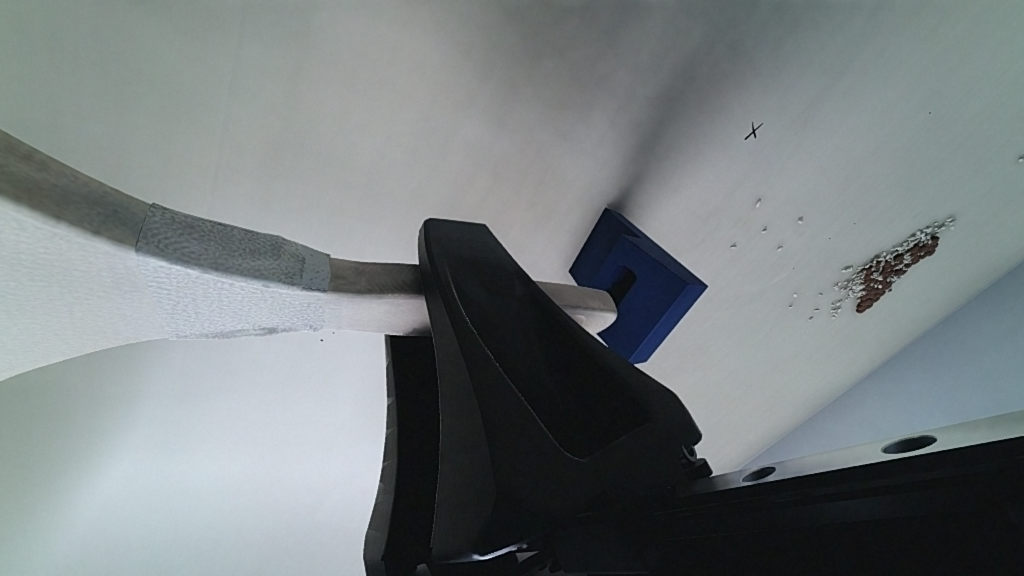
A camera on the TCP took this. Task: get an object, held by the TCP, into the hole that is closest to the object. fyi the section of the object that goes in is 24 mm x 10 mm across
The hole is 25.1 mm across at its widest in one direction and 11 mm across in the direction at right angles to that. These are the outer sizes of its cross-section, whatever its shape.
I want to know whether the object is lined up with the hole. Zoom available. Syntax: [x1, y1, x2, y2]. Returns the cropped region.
[520, 260, 700, 440]
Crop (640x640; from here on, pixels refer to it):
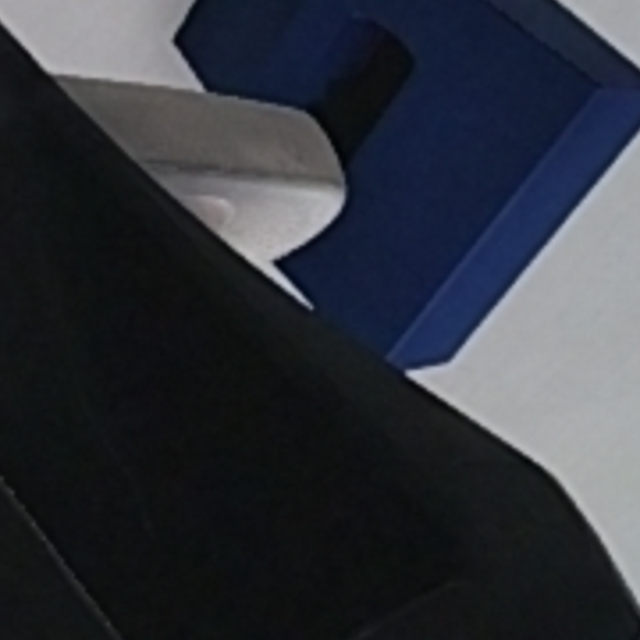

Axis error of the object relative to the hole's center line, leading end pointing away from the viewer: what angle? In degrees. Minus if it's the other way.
-3.3

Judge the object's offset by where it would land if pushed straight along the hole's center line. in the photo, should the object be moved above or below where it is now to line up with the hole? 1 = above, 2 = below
1

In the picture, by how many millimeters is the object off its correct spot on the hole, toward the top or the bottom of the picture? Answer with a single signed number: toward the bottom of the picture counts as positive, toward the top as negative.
+10.6 mm
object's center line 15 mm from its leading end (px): (203, 195)
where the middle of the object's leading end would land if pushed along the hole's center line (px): (361, 202)
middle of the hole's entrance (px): (331, 114)

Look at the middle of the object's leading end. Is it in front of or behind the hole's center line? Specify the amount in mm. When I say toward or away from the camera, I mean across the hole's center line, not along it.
in front, 4.0 mm

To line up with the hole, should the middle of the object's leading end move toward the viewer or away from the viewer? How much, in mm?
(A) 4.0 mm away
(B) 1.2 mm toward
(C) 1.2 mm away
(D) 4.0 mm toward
A

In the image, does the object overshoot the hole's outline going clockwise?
Yes.

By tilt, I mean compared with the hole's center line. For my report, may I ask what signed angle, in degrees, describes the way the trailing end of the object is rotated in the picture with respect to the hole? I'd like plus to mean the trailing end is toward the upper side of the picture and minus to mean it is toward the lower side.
+4.7°
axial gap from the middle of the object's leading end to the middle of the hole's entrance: 12.7 mm
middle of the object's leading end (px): (296, 204)
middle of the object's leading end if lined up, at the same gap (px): (266, 112)
